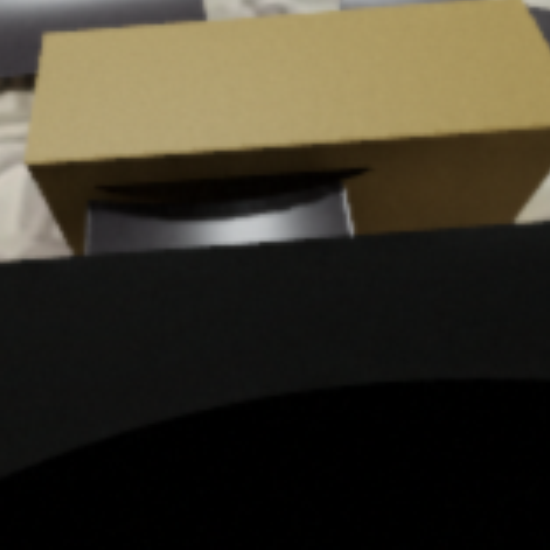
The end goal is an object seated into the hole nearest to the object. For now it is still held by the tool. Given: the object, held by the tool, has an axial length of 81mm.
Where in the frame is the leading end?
[215, 196]
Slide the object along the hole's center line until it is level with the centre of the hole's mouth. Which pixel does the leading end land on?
[214, 191]
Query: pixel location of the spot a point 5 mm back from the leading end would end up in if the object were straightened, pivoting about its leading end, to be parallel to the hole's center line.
[216, 219]
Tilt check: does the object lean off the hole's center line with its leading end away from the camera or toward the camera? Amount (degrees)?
toward, 7.6 deg
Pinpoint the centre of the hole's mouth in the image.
[233, 190]
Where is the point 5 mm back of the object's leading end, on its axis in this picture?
[216, 221]
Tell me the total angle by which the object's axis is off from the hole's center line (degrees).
7.6 deg
